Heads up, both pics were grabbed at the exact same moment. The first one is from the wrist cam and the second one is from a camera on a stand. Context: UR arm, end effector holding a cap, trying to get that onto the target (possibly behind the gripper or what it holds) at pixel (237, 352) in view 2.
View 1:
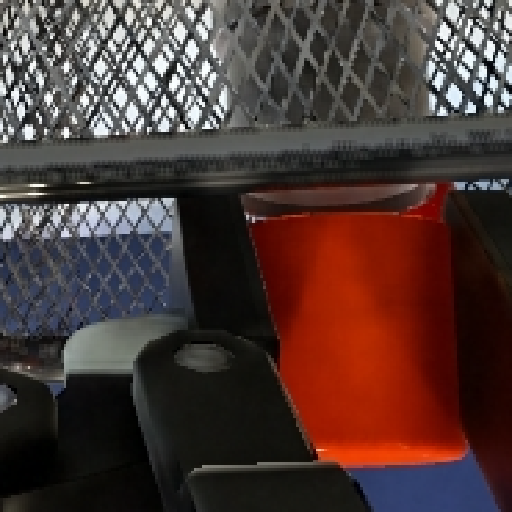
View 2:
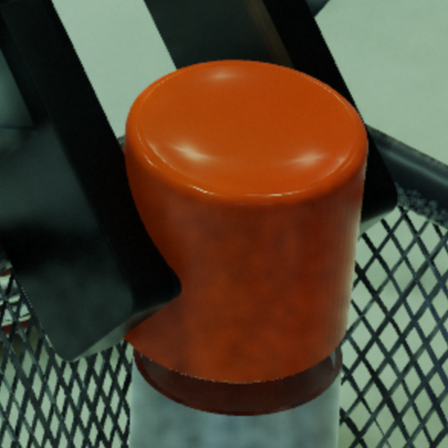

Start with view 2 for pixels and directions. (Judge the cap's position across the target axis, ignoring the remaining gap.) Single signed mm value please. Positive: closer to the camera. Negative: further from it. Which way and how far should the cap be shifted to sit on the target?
1.0
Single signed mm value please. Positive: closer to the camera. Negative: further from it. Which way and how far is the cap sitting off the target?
-1.0
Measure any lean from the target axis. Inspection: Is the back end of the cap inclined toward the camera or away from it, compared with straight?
The back end is inclined 3° toward the camera.
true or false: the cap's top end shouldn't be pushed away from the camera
false
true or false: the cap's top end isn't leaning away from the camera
true
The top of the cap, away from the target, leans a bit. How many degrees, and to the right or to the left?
3° to the right
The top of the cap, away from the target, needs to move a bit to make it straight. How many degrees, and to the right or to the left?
3° to the left
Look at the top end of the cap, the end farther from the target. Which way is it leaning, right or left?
Right
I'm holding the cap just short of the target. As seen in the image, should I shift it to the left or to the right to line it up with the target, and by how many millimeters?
To the right, 1.3 mm
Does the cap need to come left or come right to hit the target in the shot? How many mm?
Right, 1.3 mm
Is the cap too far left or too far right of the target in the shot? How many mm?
Left, 1.3 mm
